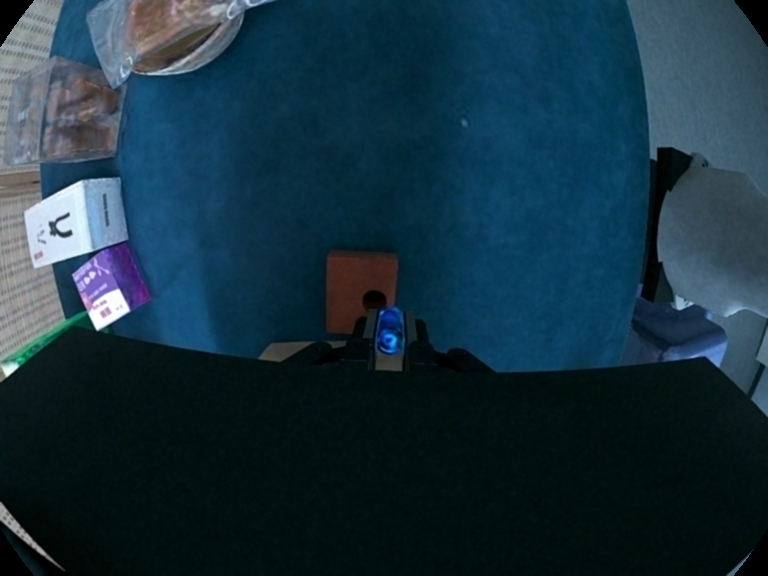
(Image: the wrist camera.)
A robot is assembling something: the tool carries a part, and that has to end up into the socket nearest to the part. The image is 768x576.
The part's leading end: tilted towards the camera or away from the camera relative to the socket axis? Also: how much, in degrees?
away, 4°
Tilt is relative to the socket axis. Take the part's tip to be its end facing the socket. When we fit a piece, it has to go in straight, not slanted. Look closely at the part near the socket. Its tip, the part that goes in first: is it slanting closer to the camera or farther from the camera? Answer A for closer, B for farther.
B
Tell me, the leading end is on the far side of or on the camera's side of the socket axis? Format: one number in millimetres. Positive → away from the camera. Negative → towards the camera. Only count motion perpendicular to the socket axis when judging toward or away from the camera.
+3
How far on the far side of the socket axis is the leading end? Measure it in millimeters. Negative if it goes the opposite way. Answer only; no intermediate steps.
+3
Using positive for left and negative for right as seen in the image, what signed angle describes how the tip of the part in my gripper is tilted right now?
-4°
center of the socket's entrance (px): [374, 301]
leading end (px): [391, 318]
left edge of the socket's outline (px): [361, 302]
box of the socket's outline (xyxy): [362, 290, 386, 313]
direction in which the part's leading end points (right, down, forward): [0.04, -0.25, 0.97]
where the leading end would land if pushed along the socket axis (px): [389, 304]
